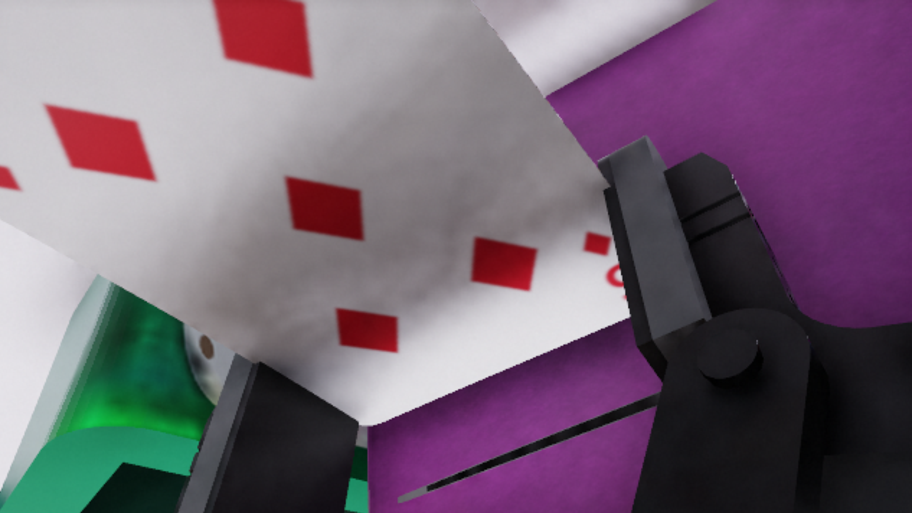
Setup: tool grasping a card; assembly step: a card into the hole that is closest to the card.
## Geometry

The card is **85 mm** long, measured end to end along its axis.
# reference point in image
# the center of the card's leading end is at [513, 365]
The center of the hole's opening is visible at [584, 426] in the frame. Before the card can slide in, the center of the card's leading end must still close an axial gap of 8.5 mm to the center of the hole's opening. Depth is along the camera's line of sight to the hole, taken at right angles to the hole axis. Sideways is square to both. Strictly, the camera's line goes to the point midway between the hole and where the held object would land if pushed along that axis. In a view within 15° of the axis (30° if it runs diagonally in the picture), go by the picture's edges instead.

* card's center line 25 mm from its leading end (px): [416, 286]
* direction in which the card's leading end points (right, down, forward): [0.55, 0.50, 0.67]
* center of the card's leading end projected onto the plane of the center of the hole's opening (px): [540, 388]
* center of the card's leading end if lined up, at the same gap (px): [557, 403]
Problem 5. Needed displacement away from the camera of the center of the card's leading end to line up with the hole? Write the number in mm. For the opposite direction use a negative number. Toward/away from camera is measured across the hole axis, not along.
-10.8
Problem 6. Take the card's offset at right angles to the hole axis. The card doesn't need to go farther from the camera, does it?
No, it doesn't.
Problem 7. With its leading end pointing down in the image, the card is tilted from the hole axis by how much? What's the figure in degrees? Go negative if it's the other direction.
-0.5
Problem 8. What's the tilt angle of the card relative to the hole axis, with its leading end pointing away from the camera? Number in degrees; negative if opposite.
0.9
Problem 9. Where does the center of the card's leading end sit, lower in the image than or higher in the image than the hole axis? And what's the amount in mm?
0.1 mm higher
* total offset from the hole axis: 10.8 mm
